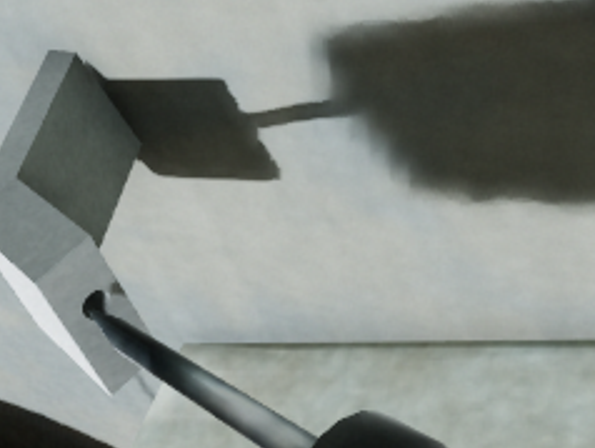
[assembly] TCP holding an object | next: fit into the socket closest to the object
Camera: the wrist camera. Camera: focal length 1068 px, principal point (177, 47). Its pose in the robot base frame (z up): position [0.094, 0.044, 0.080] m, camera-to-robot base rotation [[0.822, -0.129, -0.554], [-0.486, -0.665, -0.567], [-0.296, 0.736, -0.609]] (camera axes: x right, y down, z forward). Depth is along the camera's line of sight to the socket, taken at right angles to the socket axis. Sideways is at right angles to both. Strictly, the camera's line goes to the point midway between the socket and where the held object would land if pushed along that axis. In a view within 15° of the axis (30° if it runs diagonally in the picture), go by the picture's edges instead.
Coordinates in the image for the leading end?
(97, 320)
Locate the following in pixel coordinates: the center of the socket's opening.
(96, 305)
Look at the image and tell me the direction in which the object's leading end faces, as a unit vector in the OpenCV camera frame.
[-0.51, -0.07, 0.86]
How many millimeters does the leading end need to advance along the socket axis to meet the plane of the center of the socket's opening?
4 mm
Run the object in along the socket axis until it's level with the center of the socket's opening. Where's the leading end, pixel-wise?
(88, 312)
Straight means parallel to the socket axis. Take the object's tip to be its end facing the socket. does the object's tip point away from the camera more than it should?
yes
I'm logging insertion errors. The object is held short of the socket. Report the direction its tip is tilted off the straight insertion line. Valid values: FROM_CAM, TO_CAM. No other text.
FROM_CAM
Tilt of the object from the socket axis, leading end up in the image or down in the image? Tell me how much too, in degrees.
down, 5 deg
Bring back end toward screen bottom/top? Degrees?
Toward screen bottom, 5°
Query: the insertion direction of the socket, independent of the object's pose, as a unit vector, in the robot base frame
[-0.87, 0.00, -0.50]
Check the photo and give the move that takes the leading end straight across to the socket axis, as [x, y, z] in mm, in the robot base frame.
[1.1, -0.3, -1.9]
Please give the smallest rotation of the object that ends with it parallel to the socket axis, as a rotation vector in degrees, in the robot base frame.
[6, -4, -10]
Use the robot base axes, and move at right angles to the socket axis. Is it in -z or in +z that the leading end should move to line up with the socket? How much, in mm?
-z, 2 mm
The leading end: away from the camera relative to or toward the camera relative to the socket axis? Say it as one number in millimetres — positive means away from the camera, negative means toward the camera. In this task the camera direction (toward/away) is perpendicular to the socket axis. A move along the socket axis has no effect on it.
0
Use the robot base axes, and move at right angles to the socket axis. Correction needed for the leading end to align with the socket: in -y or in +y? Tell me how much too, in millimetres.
0 mm
